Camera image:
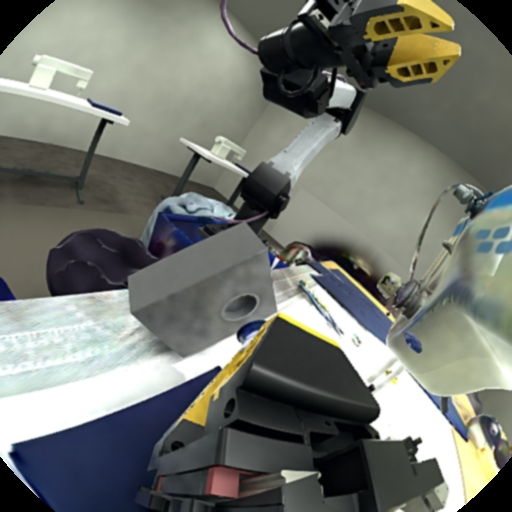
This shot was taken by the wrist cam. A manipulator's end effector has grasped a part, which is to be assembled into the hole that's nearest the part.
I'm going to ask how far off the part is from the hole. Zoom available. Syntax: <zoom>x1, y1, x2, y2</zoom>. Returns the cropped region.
<zoom>200, 260, 310, 370</zoom>
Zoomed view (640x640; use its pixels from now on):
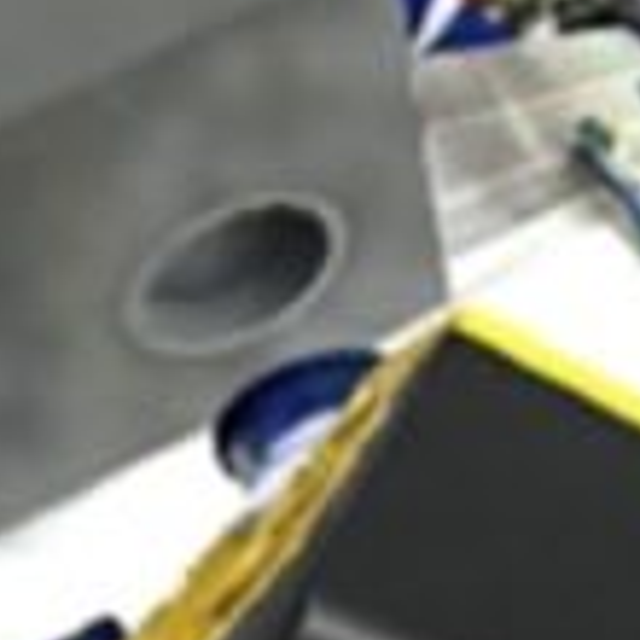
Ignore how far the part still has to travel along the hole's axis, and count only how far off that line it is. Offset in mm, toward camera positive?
6.0 mm
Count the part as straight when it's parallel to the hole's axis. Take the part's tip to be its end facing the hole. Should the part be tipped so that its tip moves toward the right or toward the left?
Its tip should move toward the left.
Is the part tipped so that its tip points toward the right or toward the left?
Its tip points toward the right.
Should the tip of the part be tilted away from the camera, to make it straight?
No
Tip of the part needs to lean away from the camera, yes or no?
No
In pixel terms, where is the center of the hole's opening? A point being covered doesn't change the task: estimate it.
(237, 278)
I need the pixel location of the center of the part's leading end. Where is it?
(316, 418)
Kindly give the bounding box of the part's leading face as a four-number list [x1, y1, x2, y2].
[211, 348, 417, 480]
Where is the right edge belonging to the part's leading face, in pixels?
(416, 375)
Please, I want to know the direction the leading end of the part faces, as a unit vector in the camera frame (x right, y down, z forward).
[-0.31, -0.56, 0.77]
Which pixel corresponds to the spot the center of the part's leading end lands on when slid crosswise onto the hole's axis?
(328, 440)
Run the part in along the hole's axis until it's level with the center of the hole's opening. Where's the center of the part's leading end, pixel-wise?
(223, 252)
